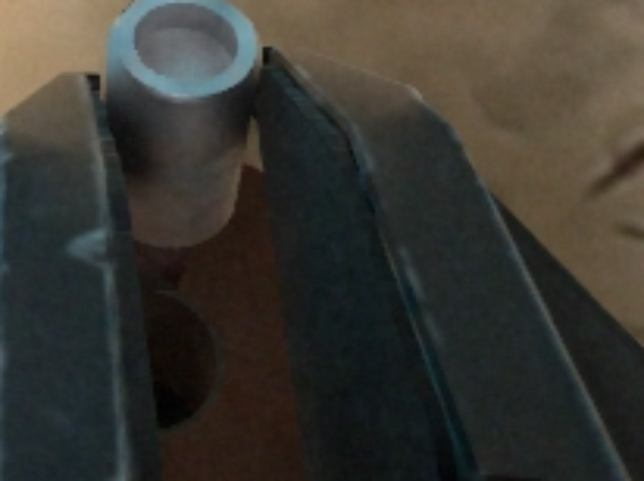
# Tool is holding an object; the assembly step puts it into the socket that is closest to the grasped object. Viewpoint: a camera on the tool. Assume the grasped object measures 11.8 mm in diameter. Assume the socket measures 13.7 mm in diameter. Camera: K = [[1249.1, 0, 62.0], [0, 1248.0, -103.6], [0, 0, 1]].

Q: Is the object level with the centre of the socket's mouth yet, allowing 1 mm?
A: no
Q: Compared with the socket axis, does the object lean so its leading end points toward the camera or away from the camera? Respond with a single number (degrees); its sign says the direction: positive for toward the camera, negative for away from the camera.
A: 4.6
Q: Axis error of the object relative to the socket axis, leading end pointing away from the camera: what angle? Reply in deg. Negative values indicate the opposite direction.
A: -4.6
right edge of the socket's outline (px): (216, 367)
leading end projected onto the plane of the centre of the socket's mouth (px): (151, 317)
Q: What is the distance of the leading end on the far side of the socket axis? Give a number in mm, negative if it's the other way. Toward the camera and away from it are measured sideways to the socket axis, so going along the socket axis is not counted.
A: 4.1
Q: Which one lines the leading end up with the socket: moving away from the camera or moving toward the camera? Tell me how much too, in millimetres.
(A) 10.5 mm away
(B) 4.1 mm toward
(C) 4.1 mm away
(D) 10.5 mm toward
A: B
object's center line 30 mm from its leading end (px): (180, 83)
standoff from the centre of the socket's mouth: 6.3 mm
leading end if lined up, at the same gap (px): (148, 328)
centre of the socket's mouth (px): (145, 357)
